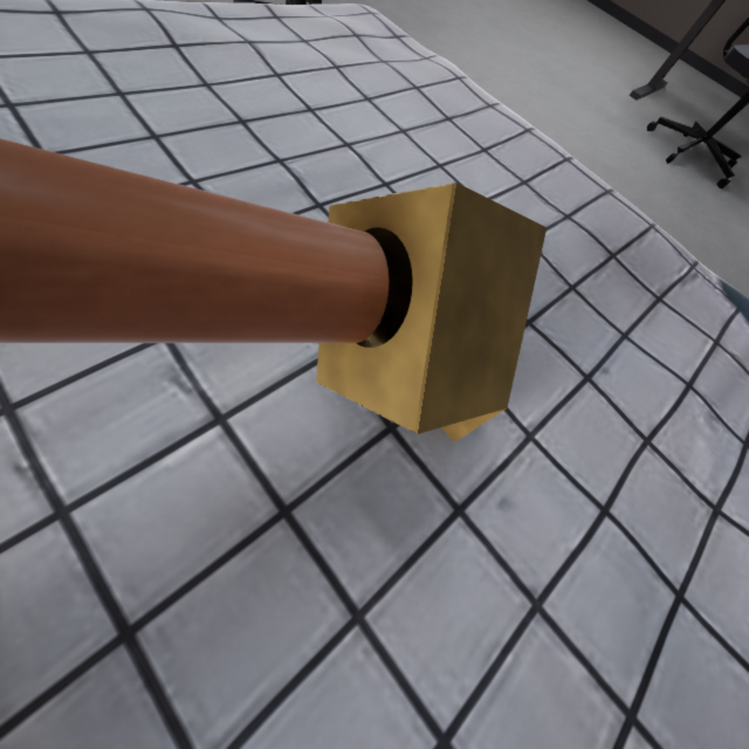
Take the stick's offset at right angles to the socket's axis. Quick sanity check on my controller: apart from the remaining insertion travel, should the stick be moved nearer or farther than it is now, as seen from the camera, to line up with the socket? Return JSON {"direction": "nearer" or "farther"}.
{"direction": "nearer"}
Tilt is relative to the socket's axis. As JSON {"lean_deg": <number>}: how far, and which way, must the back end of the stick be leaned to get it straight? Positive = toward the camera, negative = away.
{"lean_deg": 3}
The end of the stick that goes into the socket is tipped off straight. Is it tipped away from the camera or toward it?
toward
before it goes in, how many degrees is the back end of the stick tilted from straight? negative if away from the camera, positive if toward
-3°
